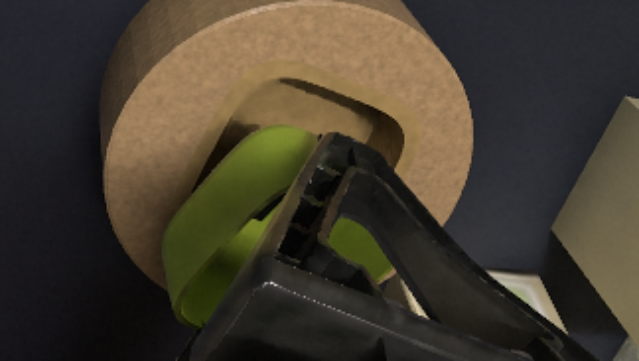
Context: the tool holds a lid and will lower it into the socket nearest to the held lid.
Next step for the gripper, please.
Swing the lid's rear end 3° left and 11° to the near side, pivoting on its leading end. Twist it 10° counterclockwise, as seen from its rear end. Move the lid 7.9 mm right and 6.2 mm to the far side. Then guide it straight in.
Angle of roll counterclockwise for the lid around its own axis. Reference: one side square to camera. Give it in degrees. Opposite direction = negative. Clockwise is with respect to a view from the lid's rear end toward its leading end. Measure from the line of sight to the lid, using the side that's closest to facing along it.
+34
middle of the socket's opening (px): [296, 177]
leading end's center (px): [268, 200]
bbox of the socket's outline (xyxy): [187, 78, 403, 262]
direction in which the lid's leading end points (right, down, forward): [-0.33, -0.67, 0.66]
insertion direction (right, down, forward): [-0.22, -0.55, 0.80]
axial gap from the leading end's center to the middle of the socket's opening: 13.0 mm
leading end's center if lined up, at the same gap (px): [308, 209]
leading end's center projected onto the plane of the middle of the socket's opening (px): [257, 168]
